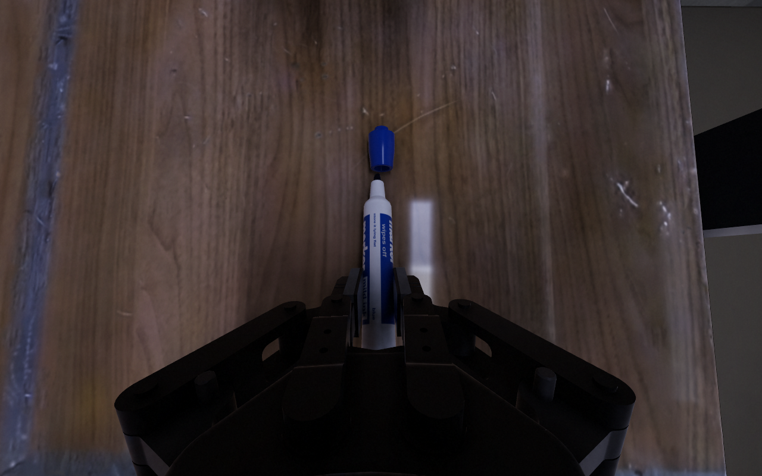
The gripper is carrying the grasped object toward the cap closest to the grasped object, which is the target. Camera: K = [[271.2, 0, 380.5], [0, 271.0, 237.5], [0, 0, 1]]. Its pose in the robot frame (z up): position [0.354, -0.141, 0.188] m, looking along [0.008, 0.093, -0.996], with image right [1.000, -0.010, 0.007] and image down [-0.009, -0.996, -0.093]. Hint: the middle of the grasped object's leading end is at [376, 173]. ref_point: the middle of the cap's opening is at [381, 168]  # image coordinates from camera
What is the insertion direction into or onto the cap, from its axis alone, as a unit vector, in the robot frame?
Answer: [0.00, 1.00, 0.00]
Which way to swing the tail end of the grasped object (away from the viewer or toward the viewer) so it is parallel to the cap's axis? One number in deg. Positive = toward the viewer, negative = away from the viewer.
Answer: -17
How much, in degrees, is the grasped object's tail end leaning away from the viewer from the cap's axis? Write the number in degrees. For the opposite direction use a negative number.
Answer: -17
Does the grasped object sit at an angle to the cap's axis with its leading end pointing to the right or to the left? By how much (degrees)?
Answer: 0°
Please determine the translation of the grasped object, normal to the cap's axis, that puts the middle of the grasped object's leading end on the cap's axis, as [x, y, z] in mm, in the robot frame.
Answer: [3.7, 0.0, 3.3]
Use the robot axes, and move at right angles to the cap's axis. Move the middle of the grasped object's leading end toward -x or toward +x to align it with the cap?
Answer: +x
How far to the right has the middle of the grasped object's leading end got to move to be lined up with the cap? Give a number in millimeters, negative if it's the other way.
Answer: +4
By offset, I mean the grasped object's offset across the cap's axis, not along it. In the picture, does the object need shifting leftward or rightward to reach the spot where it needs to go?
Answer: It needs shifting rightward.
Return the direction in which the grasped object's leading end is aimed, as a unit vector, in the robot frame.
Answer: [0.00, 0.95, -0.30]
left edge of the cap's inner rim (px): [374, 168]
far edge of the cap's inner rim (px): [381, 171]
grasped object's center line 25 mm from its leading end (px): [376, 204]
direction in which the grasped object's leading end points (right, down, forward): [-0.01, -0.92, 0.38]
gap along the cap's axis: 2 mm
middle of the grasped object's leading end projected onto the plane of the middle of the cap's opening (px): [376, 170]
